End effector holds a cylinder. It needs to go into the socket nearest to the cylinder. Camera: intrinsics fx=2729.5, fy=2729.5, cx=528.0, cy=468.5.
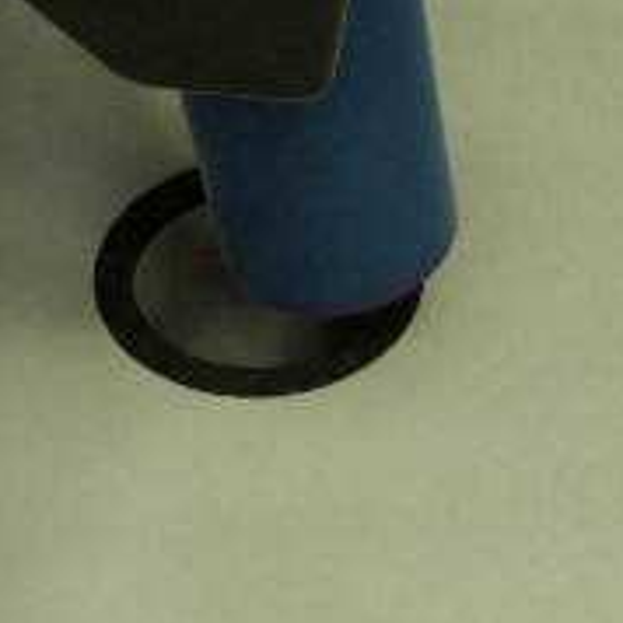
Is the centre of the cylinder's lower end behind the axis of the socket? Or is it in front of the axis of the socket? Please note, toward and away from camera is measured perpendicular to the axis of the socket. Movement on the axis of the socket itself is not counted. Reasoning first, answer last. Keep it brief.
Lower end at [340, 232], socket at [259, 272]
Gap along the axis ≈ 4.2 mm
Pushed straight in, it lands at [341, 276]
Its miss has a component of 7.0 px toward the viewer
Scale that way ≈ 10.79 px/mm
Offset = 7.0 / 10.79 = 0.6 mm
Final answer: in front
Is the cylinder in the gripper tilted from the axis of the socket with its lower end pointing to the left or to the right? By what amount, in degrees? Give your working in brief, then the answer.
Lower end at [340, 232]
10 mm back along its center line: [316, 123]
If it were straight, that would be at [337, 123]
The difference has a component of 21.1 px to the left
At about 15.72 px/mm, that's 21.1 / 15.72 = 1.3 mm
Its back end leans asin(1.3 / 10) = 7° that way, so its lower end points to the right
Final answer: 7° right
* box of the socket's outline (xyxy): [132, 184, 384, 368]
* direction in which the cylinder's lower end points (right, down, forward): [0.10, 0.63, 0.77]
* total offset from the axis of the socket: 5.6 mm
